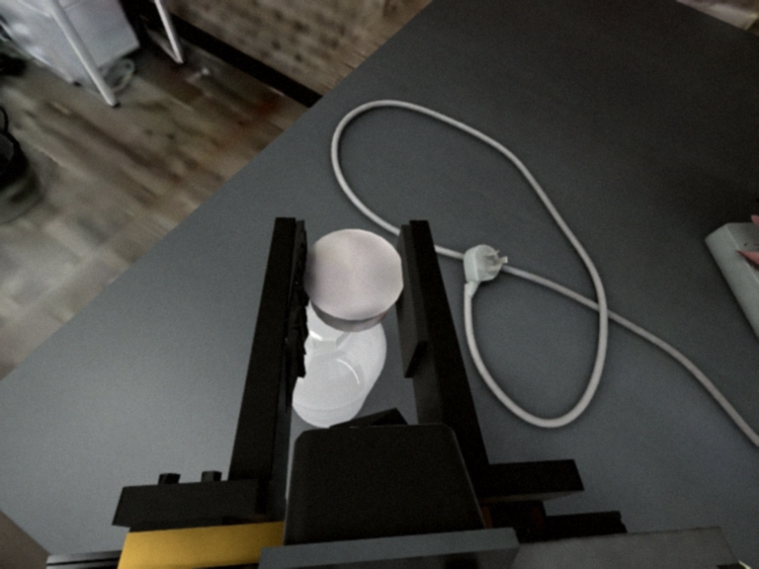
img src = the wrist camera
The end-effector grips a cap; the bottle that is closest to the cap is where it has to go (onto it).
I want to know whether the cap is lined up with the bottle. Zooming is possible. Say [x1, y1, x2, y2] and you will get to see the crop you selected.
[250, 200, 430, 380]
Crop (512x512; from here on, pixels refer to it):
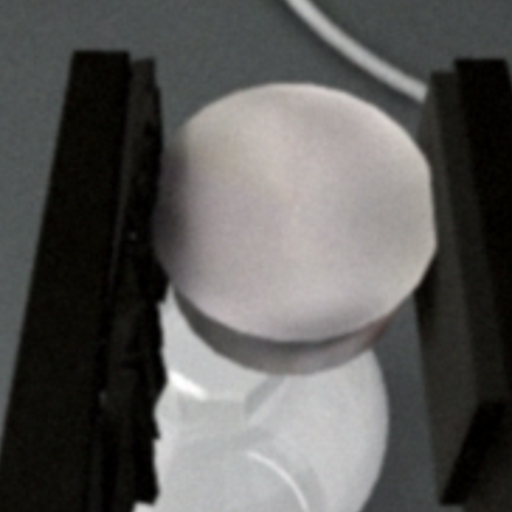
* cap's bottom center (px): (290, 263)
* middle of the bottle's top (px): (211, 325)
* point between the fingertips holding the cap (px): (290, 139)
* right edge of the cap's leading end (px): (408, 265)
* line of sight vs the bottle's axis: 21°
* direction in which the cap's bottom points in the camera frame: [-0.11, 0.44, 0.89]
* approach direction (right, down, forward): [-0.11, 0.43, 0.90]
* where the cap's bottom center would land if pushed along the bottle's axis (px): (280, 345)
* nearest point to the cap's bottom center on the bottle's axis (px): (206, 239)

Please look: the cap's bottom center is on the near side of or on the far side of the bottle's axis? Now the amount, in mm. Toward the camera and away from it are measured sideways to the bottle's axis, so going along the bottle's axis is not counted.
3.2 mm to the near side

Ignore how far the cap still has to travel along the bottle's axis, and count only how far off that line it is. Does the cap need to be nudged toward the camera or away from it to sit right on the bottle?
Away from it
